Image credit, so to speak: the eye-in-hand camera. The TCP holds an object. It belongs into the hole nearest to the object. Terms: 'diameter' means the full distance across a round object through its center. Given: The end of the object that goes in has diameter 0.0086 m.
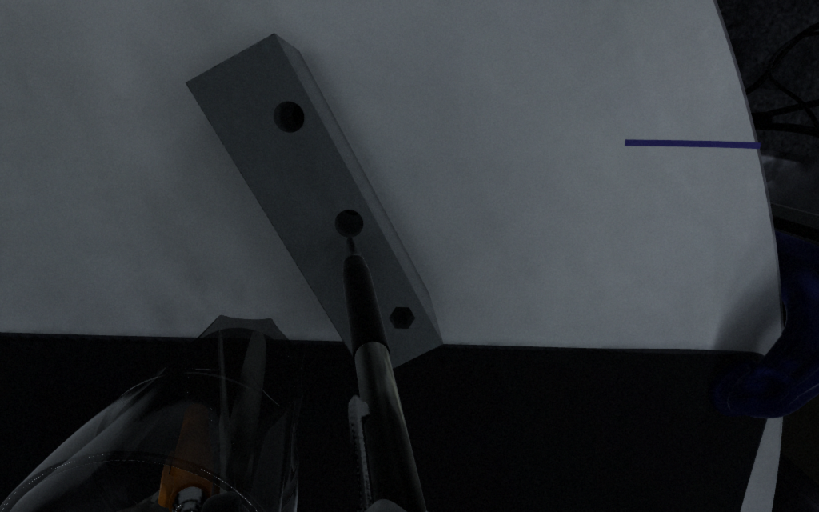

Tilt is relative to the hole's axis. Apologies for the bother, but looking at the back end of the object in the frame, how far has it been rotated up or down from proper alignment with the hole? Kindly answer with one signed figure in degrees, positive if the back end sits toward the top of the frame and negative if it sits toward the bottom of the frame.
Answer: -9°

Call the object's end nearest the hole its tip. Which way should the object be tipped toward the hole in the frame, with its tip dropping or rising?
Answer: dropping

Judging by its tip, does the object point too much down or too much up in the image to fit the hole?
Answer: up

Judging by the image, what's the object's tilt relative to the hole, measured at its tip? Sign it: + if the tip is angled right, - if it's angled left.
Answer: -7°

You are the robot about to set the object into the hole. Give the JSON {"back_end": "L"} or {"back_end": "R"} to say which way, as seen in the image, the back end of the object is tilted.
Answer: {"back_end": "R"}

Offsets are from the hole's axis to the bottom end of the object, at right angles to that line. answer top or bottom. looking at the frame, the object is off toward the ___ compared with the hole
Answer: bottom

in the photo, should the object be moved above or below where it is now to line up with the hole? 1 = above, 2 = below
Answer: 1

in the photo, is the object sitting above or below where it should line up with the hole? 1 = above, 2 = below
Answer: 2
